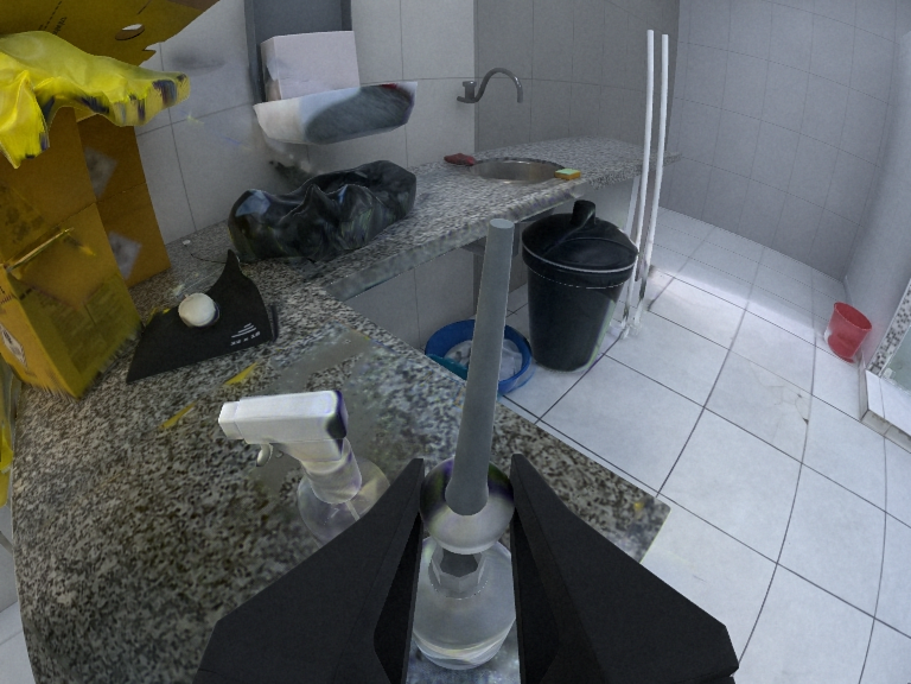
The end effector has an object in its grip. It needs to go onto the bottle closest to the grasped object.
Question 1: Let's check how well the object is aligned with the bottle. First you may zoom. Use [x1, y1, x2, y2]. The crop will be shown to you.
[250, 264, 670, 684]
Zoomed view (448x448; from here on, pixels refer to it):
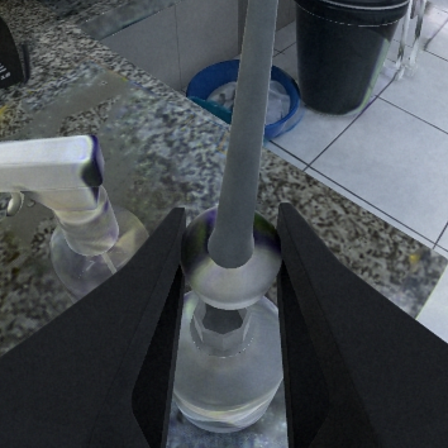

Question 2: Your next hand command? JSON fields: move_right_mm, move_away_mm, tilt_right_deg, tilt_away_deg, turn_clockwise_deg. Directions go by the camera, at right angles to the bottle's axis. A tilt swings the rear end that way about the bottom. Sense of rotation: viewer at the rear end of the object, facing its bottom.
{"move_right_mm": -2.5, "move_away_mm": 0.2, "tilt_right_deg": 0, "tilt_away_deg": 17, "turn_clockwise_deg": 0}
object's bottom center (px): (230, 266)
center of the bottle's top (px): (222, 311)
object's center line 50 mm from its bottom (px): (232, 210)
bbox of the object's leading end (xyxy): [186, 224, 275, 309]
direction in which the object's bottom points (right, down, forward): [0.02, 0.58, 0.82]
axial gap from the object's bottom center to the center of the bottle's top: 35 mm
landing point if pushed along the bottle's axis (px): (229, 312)
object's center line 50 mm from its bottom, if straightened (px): (232, 142)
